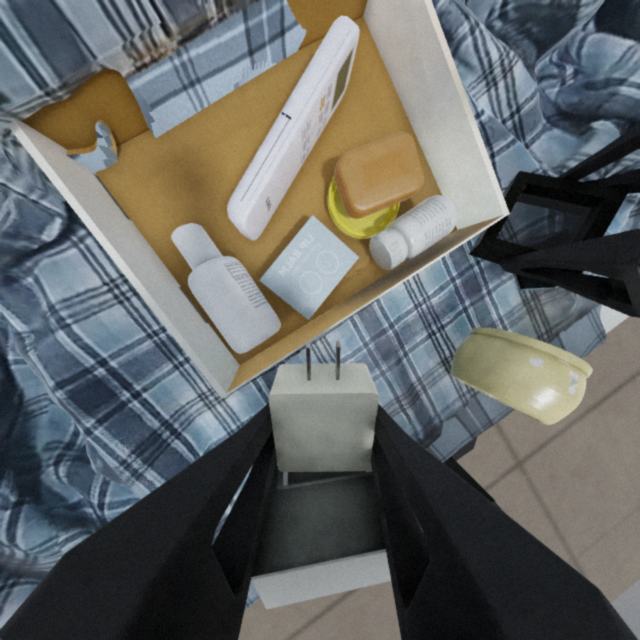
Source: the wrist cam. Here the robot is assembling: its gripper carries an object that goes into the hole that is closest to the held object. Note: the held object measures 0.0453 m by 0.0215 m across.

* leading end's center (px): (323, 450)
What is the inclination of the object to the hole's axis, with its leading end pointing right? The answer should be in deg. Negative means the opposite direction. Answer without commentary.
-0.2
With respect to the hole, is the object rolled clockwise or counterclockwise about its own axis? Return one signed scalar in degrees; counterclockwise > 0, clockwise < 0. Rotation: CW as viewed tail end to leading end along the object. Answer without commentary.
-7.0
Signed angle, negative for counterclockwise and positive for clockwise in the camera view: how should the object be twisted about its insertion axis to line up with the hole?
-7.0°
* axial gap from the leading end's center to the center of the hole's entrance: 3 mm
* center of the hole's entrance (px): (327, 453)
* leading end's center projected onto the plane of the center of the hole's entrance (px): (323, 454)
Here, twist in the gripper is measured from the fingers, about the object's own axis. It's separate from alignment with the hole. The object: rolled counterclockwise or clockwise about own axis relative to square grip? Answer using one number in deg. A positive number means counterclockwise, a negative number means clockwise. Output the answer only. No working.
2.8
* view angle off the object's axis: 34.5 degrees
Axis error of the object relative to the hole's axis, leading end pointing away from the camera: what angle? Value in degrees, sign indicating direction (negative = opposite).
-4.4
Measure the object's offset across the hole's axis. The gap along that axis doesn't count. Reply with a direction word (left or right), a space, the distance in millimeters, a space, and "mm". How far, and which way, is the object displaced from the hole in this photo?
left 2 mm
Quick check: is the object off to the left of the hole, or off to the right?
It's off to the left.
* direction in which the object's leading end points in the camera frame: [0.01, 0.93, 0.36]
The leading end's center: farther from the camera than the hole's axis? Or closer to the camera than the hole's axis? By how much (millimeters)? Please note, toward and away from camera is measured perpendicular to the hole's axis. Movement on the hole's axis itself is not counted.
closer, 1 mm
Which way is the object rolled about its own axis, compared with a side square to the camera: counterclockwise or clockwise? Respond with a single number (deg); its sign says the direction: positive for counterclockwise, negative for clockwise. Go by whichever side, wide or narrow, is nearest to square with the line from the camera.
1.1
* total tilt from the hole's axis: 4.4 degrees
